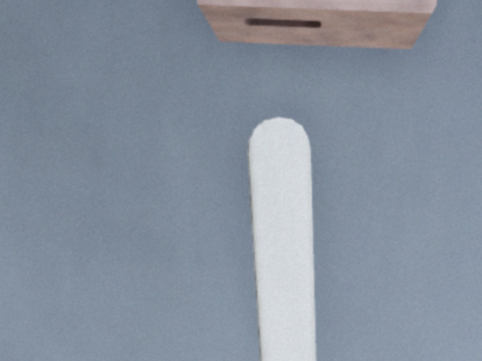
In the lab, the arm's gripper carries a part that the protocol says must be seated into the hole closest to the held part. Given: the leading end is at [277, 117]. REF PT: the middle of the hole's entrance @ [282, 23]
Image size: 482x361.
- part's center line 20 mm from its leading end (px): [286, 317]
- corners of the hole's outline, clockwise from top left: [242, 18], [321, 21], [321, 27], [245, 25]
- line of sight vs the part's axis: 83.2 degrees
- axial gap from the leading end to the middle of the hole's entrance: 8.1 mm
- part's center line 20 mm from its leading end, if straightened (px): [269, 317]
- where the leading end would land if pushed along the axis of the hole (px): [281, 21]
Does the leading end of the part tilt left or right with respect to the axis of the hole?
left
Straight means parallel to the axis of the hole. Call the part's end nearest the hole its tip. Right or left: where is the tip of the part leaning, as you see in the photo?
left
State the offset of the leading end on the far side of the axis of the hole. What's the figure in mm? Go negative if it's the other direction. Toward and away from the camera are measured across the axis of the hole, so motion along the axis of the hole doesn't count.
-0.4
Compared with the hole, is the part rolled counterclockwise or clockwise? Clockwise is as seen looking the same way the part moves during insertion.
clockwise
